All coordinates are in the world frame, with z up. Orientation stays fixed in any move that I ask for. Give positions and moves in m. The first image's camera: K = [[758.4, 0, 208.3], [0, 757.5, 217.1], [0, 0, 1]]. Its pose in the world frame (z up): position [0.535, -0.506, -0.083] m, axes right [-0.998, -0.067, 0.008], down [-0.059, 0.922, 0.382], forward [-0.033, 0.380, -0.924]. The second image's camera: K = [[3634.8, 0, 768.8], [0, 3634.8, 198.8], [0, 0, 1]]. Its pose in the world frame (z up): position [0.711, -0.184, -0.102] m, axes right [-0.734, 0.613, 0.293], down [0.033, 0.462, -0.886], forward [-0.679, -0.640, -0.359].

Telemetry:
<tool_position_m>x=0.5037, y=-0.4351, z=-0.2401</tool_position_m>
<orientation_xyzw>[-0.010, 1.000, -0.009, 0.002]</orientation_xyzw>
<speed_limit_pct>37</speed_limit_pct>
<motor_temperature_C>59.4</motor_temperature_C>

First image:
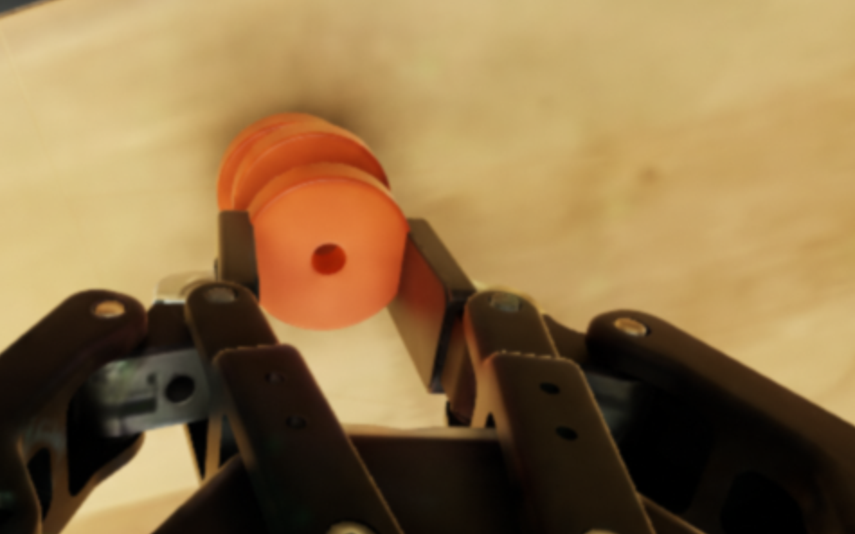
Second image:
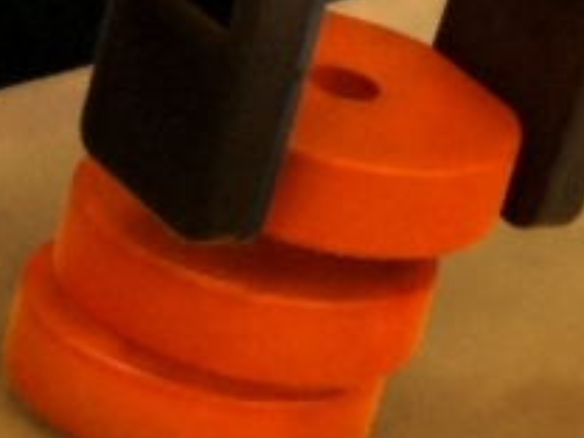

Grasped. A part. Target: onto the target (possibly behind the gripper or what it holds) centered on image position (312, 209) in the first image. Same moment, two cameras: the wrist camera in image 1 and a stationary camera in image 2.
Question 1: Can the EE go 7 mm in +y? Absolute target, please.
x=0.5037, y=-0.4281, z=-0.2401
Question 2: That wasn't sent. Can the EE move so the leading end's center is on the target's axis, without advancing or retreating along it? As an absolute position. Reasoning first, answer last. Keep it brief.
Now at x=0.5037, y=-0.4351, z=-0.2401
Move by x=0.0014, y=-0.0043, z=0.0000
x: 0.5037 + 0.0014 = 0.5051
y: -0.4351 - 0.0043 = -0.4394
z: -0.2401 + 0.0000 = -0.2401
So: x=0.5051, y=-0.4394, z=-0.2401
